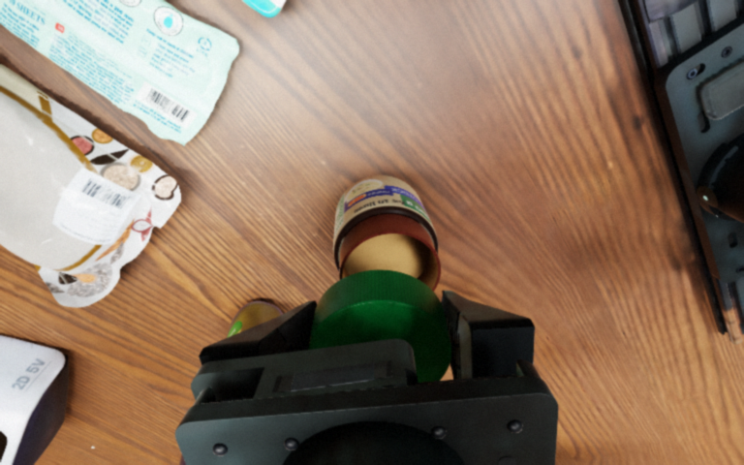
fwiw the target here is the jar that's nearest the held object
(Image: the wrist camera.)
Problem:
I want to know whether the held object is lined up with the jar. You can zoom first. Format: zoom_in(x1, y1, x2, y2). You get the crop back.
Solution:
zoom_in(230, 140, 490, 400)
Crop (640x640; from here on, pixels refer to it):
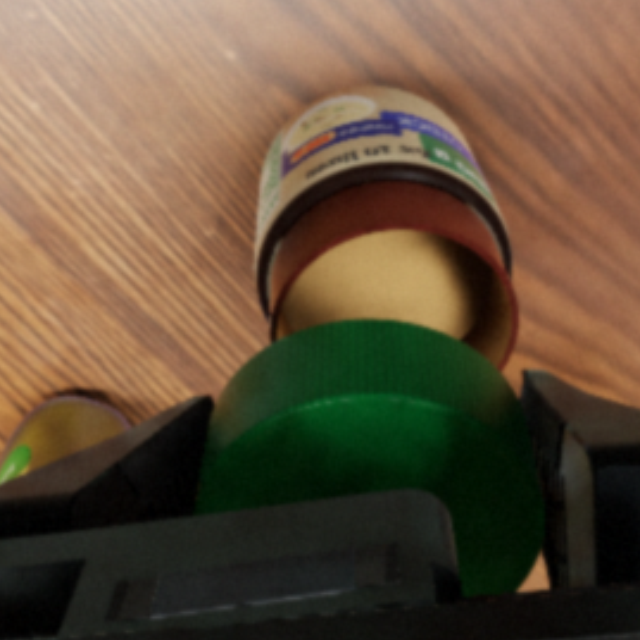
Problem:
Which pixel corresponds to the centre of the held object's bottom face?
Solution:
(367, 451)
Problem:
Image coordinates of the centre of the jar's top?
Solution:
(395, 332)
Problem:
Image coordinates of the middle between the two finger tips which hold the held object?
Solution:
(365, 408)
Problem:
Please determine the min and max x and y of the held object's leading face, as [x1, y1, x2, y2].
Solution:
[207, 318, 527, 564]
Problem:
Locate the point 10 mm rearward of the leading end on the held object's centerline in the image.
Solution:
(368, 485)
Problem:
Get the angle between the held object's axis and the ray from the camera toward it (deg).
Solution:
42
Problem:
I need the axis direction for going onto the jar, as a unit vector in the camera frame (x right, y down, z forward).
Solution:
[-0.07, -0.48, 0.87]
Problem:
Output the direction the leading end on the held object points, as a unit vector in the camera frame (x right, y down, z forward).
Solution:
[0.00, -0.48, 0.88]
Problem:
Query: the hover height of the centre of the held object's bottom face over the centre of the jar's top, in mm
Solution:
29
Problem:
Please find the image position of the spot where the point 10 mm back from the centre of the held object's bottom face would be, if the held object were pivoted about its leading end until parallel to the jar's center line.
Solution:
(371, 486)
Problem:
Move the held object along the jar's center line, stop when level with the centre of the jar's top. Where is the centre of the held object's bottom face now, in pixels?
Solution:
(357, 365)
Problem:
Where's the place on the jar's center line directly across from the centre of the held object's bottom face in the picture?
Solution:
(411, 416)
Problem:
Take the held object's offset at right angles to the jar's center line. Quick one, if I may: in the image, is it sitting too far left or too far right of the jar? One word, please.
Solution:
left
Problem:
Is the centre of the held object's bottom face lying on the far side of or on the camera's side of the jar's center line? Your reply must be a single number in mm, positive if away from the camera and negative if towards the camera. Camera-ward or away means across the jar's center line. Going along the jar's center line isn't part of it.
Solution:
8
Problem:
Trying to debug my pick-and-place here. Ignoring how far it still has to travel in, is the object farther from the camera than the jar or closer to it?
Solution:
Farther
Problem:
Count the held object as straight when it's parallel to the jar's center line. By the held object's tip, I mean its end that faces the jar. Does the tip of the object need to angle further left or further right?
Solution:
Further left
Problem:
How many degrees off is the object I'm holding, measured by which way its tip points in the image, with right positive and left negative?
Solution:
4°
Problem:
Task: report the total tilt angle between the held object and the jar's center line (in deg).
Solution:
4
